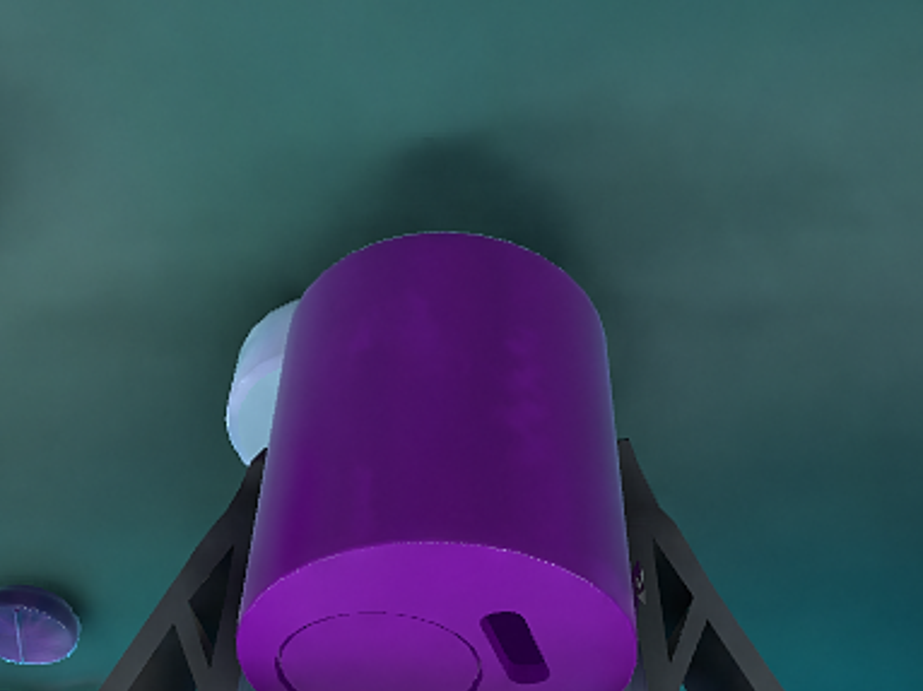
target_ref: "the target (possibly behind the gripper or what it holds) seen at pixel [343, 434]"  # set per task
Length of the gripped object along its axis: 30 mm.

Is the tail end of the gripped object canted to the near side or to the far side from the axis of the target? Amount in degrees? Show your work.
If it were straight, the gripped object would be seen about 43° from end-on
It's seen about 44° from end-on
Its tail end leans 44 - 43 = 1° to the far side, so its leading end points to the near side
So: Far side, 1°
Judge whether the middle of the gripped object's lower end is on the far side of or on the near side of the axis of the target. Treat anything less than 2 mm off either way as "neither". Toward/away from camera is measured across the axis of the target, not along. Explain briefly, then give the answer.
Leading end at [446, 354], target at [343, 434]
Gap along the axis ≈ 4.2 mm
Pushed straight on, it lands at [448, 322]
Its miss has a component of 120.4 px to the near side
Scale that way ≈ 7.74 px/mm
Offset = 120.4 / 7.74 = 15.6 mm
So: Near side
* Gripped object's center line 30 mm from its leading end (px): [437, 661]
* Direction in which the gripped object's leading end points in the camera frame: [0.01, -0.70, 0.71]
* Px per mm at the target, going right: 10.3
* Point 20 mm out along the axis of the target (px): [320, 604]
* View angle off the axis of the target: 47°
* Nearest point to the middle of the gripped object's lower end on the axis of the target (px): [339, 466]
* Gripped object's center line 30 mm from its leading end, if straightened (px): [432, 653]
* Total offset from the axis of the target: 17.8 mm
